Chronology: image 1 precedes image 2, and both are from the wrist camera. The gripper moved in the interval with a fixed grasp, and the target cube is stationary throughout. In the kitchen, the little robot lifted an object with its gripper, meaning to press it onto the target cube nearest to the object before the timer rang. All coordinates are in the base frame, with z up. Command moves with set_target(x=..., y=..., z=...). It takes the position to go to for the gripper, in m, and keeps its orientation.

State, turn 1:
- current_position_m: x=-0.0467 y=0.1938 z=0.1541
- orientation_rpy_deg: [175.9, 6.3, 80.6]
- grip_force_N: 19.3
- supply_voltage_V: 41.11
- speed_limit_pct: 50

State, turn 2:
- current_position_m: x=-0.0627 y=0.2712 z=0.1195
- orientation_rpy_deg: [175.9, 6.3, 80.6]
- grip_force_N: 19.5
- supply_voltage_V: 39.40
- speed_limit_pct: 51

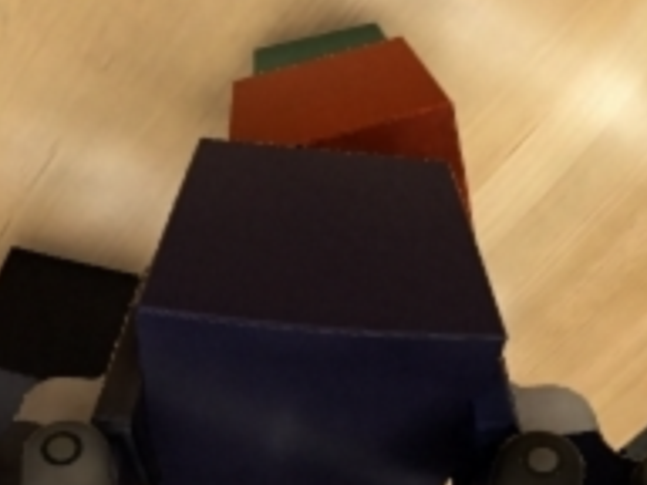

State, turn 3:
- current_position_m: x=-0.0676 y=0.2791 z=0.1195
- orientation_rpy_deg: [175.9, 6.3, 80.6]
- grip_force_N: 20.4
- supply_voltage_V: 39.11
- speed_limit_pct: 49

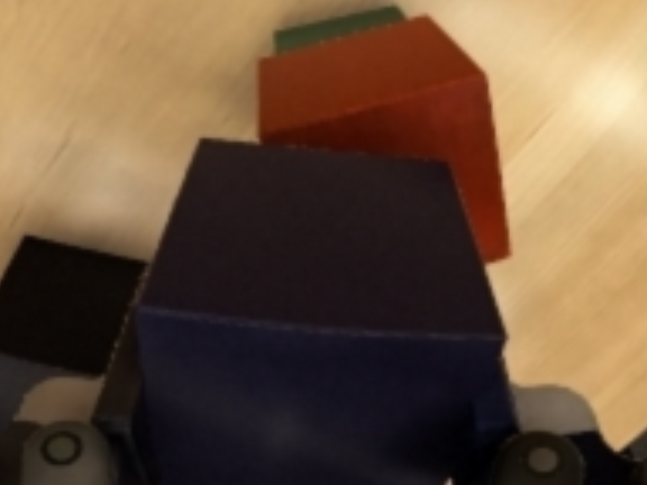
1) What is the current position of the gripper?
x=-0.0676 y=0.2791 z=0.1195
